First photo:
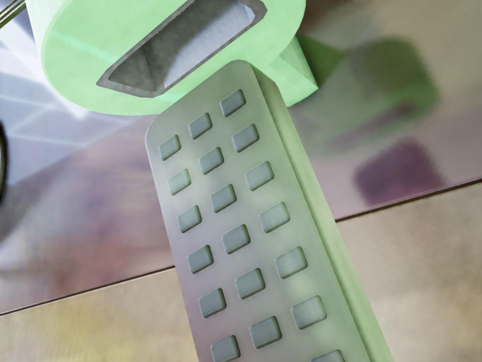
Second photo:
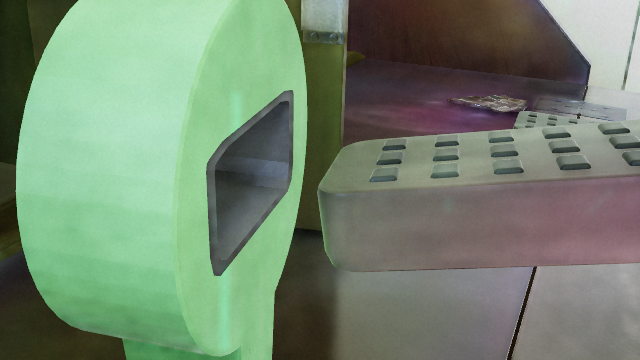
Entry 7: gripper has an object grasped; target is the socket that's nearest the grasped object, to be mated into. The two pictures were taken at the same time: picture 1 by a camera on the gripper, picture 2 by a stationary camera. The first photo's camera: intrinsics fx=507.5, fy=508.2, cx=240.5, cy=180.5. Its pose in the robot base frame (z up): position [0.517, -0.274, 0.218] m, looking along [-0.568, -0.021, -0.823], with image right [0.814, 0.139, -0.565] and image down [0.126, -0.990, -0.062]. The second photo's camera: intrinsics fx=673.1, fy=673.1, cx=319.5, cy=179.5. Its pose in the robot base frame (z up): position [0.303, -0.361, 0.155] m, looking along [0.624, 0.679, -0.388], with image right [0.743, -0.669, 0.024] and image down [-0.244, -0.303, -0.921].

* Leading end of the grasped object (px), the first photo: (206, 100)
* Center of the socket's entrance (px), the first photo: (181, 47)
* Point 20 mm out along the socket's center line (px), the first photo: (199, 97)
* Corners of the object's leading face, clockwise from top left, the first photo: (146, 122), (236, 54), (267, 78), (182, 139)
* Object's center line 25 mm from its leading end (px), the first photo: (227, 161)
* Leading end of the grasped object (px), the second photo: (333, 200)
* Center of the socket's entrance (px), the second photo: (257, 172)
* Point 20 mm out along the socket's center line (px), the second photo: (335, 182)
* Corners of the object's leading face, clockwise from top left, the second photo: (342, 143), (350, 208), (323, 269), (312, 189)
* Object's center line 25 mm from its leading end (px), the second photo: (436, 194)
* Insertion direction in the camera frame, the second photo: [-0.96, -0.12, 0.23]
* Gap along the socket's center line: 19.9 mm
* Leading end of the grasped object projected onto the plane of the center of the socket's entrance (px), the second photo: (257, 190)
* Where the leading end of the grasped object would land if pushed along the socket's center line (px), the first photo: (189, 51)

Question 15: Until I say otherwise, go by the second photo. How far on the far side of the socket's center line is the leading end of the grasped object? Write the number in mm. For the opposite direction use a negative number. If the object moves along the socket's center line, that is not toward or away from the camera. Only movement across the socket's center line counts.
1.5

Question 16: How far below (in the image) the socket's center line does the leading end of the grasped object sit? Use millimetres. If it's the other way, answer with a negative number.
4.4

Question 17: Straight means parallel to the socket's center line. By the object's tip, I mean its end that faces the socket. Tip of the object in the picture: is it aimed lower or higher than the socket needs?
lower

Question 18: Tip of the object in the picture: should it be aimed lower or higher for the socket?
higher

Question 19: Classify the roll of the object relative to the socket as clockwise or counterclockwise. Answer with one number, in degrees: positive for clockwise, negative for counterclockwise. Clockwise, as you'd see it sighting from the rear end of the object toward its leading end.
4
